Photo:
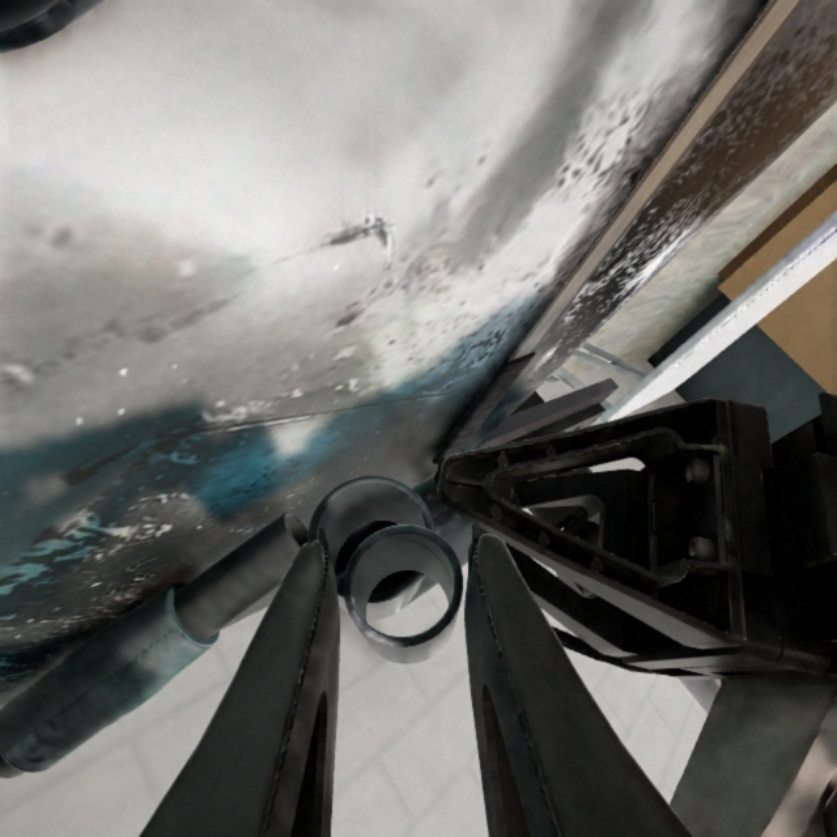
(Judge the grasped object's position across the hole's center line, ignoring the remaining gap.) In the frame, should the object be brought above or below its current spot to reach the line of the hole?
Above
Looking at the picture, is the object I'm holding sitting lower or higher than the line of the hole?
lower
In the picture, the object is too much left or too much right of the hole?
Too much right
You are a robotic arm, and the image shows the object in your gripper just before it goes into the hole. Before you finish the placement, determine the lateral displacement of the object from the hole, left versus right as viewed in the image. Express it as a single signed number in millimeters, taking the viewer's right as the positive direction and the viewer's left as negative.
+7.7 mm
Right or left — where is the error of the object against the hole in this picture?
Right
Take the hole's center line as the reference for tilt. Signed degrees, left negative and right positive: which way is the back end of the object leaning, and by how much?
-5°
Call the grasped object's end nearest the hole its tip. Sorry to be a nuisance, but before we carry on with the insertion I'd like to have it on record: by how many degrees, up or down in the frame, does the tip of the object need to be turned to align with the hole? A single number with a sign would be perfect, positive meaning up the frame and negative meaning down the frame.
+6°
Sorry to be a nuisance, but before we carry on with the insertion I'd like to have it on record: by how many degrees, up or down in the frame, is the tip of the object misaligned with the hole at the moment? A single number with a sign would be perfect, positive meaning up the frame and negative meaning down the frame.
-6°
